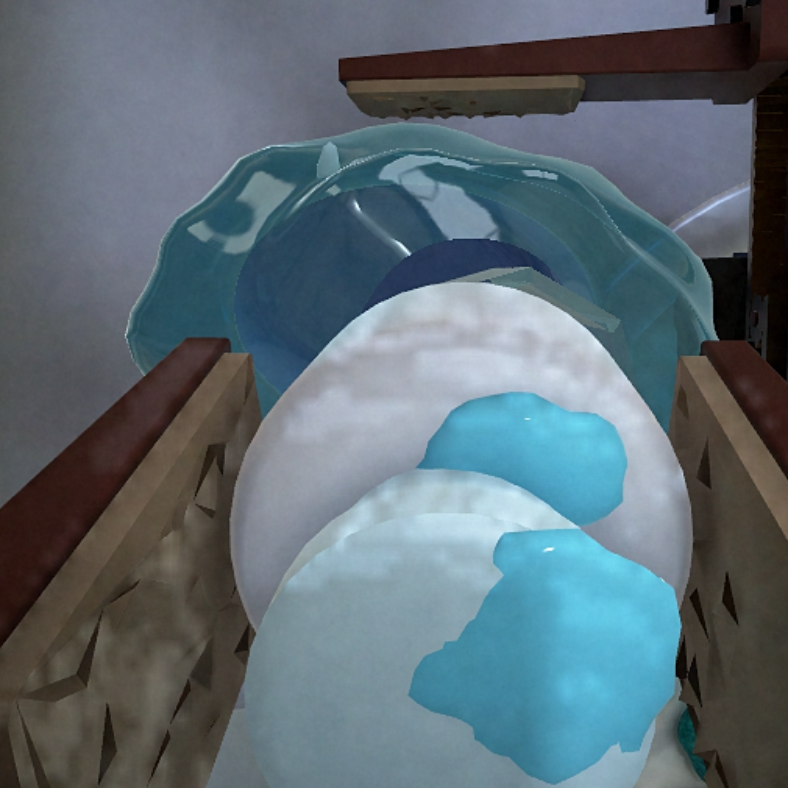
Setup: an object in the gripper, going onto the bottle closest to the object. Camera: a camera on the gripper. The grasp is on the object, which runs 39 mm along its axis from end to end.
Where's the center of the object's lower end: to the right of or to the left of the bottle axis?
Left
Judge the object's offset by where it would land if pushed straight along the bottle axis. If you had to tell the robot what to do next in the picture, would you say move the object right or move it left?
I'd say move it right.
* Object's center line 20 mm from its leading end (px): (460, 546)
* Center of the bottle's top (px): (512, 406)
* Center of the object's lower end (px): (464, 458)
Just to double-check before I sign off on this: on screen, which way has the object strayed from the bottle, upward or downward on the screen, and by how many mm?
Downward, 4 mm
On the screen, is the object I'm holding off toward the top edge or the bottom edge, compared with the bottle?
bottom
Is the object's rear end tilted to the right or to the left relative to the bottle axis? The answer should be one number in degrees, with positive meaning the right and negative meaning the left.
-9
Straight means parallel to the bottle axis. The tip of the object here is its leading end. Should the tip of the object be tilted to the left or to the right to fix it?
The tip should be tilted to the left.
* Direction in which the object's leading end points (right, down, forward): [0.02, -0.21, 0.98]
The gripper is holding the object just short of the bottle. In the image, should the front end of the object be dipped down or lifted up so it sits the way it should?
down
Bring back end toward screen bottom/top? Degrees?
Toward screen top, 5°
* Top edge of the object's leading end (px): (464, 281)
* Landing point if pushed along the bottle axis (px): (458, 449)
